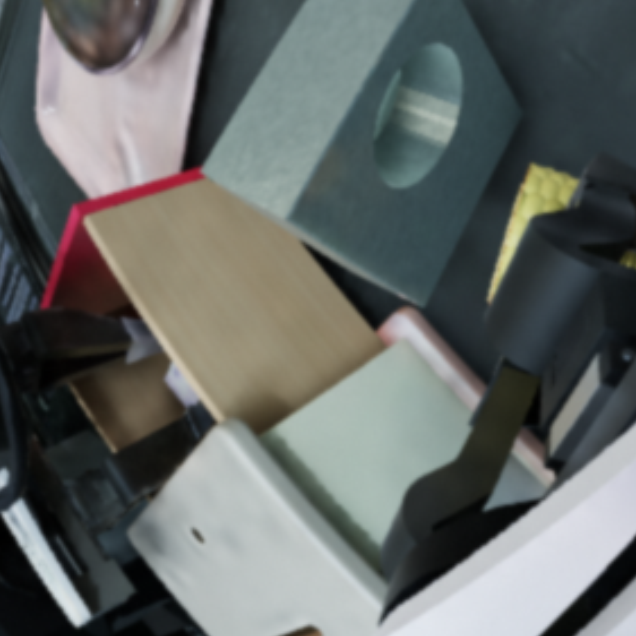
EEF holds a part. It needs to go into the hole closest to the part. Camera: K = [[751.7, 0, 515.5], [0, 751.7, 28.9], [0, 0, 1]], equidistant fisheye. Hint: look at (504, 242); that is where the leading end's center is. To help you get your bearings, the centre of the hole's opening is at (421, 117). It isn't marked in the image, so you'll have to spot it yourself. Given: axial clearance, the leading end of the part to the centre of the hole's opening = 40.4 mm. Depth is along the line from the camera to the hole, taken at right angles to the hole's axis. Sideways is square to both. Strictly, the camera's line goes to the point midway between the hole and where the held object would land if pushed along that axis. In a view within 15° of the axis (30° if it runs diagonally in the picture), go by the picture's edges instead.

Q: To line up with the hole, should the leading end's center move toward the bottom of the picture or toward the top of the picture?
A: up
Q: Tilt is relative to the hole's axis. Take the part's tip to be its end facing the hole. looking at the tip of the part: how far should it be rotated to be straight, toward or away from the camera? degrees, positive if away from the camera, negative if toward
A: +20°
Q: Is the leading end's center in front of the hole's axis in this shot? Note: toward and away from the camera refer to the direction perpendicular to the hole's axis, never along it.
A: yes
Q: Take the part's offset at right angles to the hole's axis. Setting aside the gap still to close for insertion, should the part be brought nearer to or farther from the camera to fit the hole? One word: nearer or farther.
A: farther
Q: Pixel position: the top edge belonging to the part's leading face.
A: (528, 161)
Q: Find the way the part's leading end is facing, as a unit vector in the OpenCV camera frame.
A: [-0.96, -0.26, 0.08]
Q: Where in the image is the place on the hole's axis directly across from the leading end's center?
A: (555, 164)
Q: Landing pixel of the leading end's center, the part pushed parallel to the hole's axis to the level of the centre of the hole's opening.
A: (365, 183)
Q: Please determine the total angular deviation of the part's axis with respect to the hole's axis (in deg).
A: 21 deg
